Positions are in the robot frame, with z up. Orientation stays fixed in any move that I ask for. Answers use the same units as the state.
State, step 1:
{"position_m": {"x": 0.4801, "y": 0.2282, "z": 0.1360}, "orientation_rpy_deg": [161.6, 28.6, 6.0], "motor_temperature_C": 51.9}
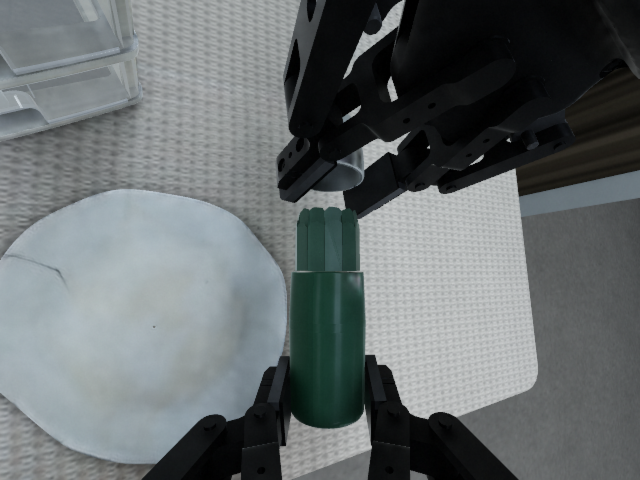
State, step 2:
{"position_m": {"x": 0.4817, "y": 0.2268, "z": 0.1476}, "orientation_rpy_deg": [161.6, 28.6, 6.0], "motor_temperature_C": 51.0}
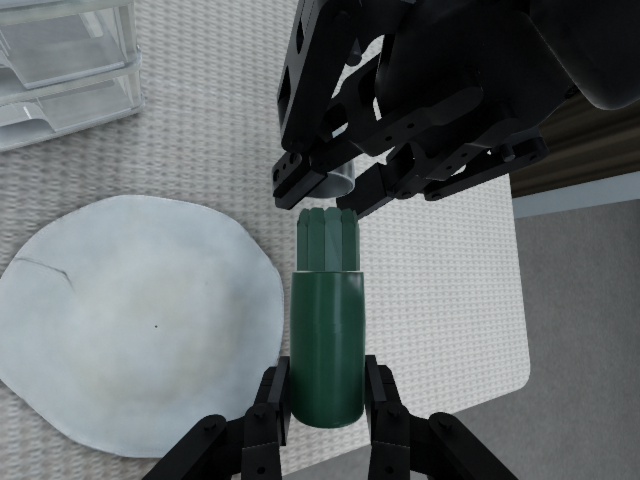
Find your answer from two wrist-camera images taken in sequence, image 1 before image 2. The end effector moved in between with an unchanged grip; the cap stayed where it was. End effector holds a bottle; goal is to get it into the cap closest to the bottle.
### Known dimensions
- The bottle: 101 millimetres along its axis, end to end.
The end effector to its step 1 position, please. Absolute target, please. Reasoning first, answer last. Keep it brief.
Now at {"x": 0.4817, "y": 0.2268, "z": 0.1476}
Move by {"x": -0.0016, "y": 0.0014, "z": -0.0116}
x: 0.4817 - 0.0016 = 0.4801
y: 0.2268 + 0.0014 = 0.2282
z: 0.1476 - 0.0116 = 0.1360
Answer: {"x": 0.4801, "y": 0.2282, "z": 0.1360}
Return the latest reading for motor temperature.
51.0 C
